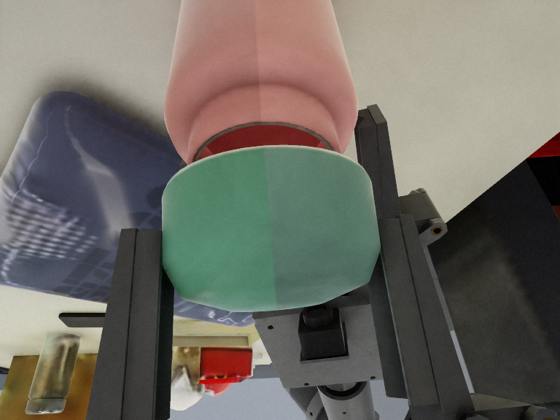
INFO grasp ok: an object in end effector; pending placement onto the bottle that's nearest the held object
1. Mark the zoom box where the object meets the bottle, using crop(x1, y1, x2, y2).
crop(150, 30, 480, 360)
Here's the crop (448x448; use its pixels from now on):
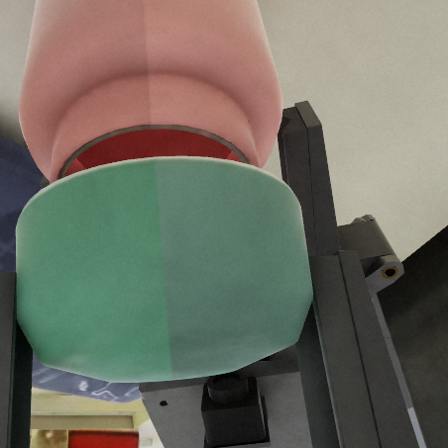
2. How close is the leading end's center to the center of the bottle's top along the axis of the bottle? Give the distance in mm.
8.0 mm
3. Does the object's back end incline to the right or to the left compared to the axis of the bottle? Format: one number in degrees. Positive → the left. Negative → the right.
-1
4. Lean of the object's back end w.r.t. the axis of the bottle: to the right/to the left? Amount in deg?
right, 1 deg
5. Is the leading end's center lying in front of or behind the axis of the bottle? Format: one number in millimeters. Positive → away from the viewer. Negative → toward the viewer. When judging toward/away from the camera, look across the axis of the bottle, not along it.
2.9
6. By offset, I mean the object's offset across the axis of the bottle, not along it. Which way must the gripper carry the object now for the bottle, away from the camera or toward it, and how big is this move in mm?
Toward the camera, 2.9 mm.
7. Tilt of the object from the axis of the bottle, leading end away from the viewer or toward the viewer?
toward
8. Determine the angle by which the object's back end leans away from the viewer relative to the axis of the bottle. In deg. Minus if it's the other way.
11
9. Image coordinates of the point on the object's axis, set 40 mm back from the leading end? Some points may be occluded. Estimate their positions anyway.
[172, 375]
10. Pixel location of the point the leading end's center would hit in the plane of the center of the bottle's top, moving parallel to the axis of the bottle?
[158, 200]
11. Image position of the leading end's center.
[160, 223]
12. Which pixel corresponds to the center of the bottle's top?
[156, 194]
